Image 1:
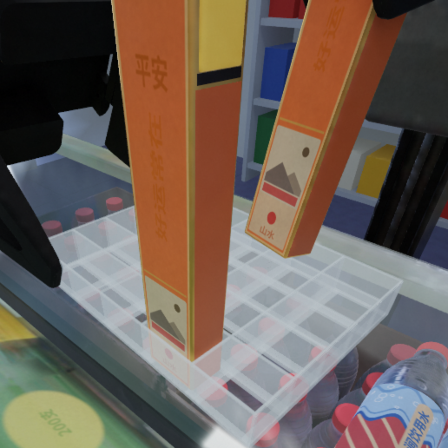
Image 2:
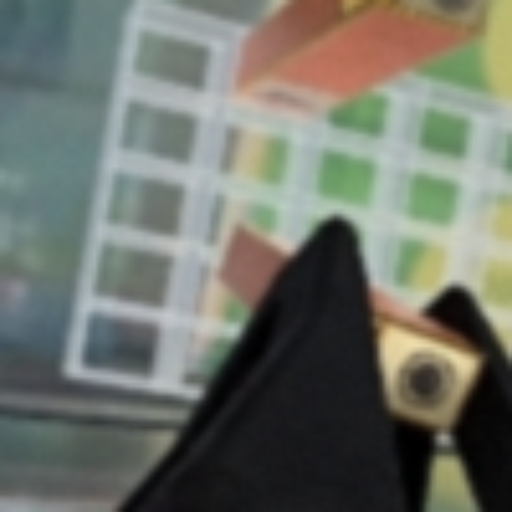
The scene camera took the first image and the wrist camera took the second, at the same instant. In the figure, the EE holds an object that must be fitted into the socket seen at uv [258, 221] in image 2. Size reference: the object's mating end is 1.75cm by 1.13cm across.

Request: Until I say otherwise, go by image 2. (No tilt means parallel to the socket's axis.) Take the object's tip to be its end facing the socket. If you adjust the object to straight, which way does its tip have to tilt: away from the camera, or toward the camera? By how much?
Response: Toward the camera, 7 degrees

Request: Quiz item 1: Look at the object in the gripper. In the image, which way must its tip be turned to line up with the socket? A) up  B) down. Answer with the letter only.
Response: B

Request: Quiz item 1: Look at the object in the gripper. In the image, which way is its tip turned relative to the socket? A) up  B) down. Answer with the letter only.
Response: A

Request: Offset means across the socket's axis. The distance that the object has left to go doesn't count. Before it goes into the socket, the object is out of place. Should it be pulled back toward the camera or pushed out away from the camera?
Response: Pushed out

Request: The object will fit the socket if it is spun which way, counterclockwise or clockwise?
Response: counterclockwise

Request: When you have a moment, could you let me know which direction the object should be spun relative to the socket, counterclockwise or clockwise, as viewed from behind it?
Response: Counterclockwise

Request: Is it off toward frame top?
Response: No

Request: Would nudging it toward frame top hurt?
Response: No
